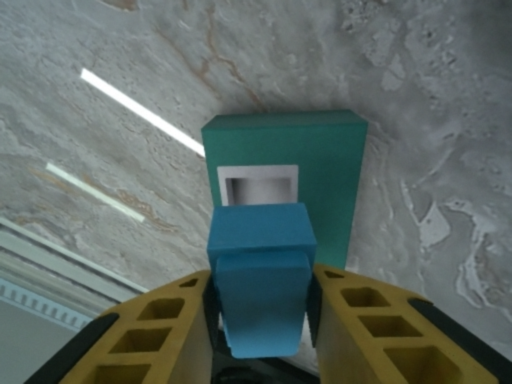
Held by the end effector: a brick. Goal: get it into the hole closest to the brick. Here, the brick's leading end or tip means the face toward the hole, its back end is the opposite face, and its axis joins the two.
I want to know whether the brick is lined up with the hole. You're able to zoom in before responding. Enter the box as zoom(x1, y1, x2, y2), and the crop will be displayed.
zoom(120, 30, 430, 340)
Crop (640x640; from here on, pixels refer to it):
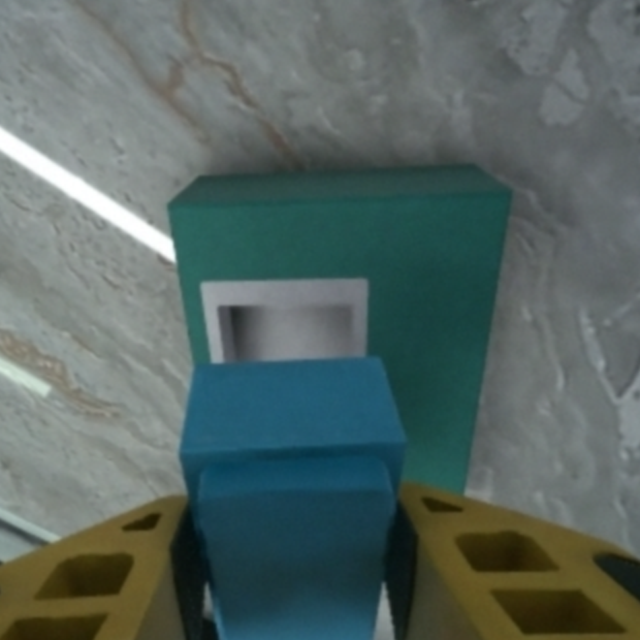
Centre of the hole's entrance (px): (290, 410)
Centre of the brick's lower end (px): (290, 481)
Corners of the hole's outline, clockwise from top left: (216, 305), (353, 303), (351, 497), (241, 494)
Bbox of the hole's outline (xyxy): [216, 303, 353, 497]
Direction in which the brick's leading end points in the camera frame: [-0.03, -0.58, 0.81]
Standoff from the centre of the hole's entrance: 39 mm
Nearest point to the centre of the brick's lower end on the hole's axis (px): (278, 519)
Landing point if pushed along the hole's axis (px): (299, 377)
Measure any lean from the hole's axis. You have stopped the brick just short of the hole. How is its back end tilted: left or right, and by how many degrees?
Right, 7°
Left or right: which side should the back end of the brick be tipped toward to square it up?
Left
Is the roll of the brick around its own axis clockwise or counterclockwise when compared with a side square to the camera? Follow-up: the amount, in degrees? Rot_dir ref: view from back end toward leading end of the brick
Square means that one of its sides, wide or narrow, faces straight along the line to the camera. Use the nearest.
1 deg clockwise
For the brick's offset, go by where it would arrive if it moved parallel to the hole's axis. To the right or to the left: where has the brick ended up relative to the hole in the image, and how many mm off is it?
To the right, 2 mm
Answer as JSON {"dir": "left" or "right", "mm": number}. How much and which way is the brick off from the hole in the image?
{"dir": "right", "mm": 2}
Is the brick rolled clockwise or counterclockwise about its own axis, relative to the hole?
Clockwise
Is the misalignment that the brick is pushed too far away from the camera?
No
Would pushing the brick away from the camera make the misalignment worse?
No
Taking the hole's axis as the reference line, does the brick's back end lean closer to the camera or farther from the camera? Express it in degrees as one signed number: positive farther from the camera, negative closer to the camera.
7
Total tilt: 10 deg
